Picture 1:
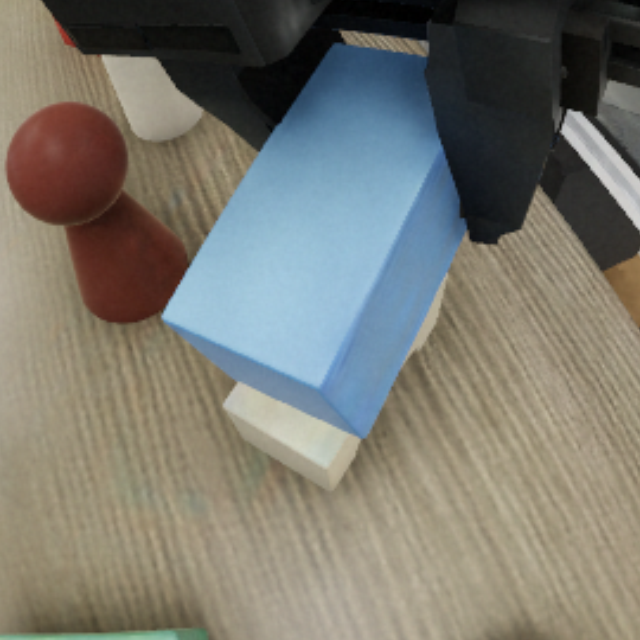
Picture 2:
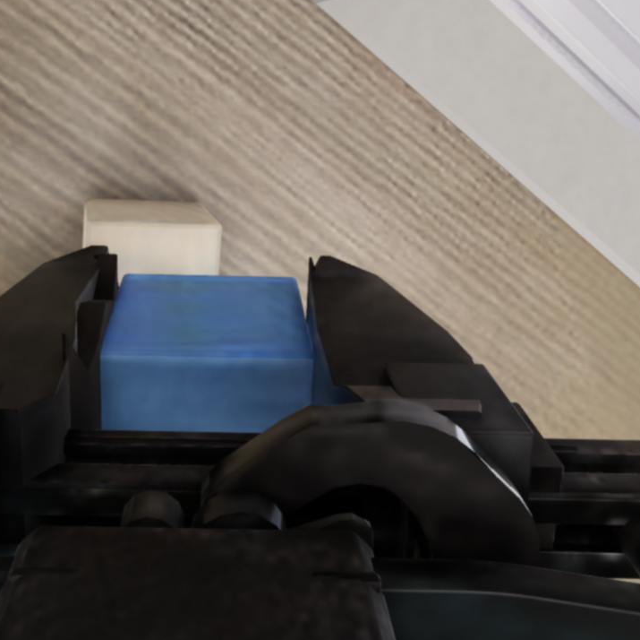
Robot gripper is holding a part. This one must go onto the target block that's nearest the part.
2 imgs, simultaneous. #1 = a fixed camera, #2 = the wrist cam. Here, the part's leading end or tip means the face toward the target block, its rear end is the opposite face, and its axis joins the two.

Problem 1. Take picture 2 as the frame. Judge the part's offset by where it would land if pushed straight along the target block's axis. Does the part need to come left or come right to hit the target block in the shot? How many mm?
Left, 6.7 mm

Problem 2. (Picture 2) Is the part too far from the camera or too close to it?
Too far from the camera, by 2.2 mm.

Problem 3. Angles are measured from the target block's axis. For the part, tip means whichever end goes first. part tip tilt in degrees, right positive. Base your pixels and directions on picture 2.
13

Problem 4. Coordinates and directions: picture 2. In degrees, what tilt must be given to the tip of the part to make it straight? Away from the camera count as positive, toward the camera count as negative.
+4°

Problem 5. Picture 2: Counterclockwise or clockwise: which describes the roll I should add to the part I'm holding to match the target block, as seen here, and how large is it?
Clockwise, 3°.

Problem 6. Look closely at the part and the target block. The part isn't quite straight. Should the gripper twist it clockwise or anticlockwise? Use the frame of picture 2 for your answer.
clockwise

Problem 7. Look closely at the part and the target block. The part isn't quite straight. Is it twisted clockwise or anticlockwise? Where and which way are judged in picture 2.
anticlockwise
